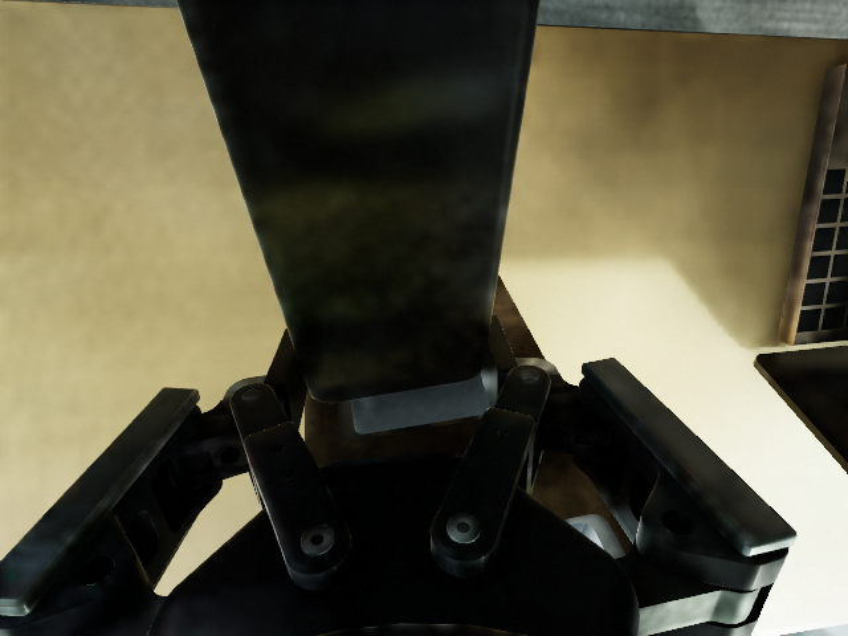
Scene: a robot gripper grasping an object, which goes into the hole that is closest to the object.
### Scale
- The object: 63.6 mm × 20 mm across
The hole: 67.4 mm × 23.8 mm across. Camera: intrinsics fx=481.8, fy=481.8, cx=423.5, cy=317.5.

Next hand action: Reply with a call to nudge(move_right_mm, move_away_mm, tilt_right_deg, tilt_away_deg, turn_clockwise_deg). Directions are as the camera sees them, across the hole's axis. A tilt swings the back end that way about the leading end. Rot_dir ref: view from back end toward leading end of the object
nudge(16.8, -6.6, -1, 13, -1)

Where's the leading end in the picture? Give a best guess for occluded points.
(395, 372)

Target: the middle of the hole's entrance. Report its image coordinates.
(440, 395)

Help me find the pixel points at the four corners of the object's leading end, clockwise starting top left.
(321, 363), (459, 342), (470, 383), (324, 407)

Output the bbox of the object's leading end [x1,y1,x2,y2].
[321, 342, 470, 407]

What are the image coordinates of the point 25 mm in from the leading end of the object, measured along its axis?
(391, 334)

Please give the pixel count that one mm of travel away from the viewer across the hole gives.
2.0

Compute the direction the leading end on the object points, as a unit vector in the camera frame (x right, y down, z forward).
[0.00, 0.61, 0.79]

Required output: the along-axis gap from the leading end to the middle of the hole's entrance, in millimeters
6.8 mm

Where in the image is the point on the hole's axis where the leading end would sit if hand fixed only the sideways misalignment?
(440, 383)

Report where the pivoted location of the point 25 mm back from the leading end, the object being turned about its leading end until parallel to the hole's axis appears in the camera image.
(390, 322)

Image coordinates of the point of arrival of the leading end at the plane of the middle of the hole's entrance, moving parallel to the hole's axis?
(396, 385)

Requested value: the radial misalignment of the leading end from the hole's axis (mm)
18.1 mm
